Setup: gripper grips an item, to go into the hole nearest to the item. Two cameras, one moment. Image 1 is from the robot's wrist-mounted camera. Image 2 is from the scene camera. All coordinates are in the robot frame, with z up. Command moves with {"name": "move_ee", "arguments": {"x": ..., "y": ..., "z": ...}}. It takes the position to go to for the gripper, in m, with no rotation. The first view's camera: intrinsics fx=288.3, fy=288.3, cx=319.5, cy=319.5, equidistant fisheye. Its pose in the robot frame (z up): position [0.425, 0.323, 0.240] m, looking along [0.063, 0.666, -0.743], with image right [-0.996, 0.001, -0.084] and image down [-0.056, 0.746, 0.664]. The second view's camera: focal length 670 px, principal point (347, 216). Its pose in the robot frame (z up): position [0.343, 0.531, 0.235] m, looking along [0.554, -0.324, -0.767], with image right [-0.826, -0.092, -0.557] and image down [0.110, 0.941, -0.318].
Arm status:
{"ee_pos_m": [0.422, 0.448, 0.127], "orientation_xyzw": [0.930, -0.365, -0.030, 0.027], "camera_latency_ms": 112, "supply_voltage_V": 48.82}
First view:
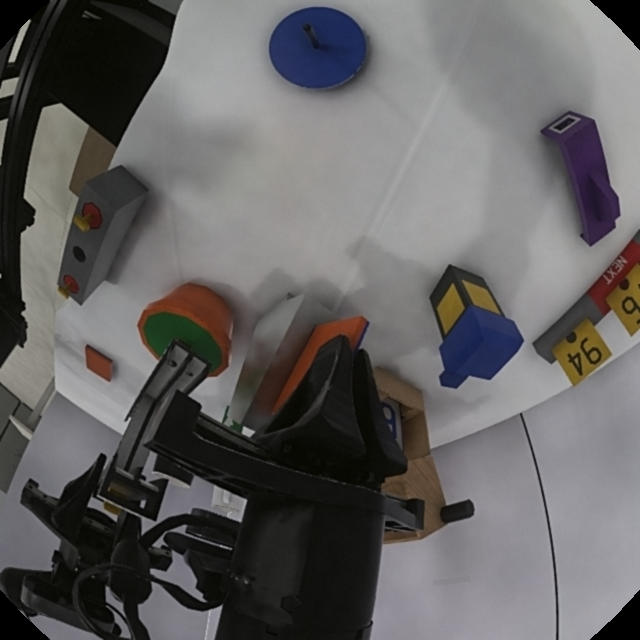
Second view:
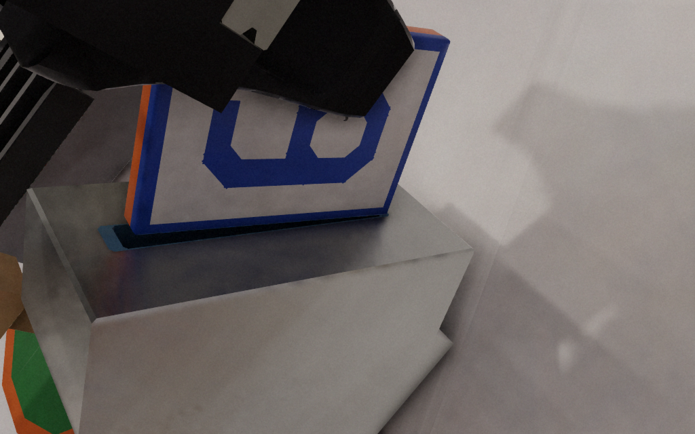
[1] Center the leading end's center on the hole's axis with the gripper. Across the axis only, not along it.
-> {"name": "move_ee", "arguments": {"x": 0.422, "y": 0.450, "z": 0.129}}
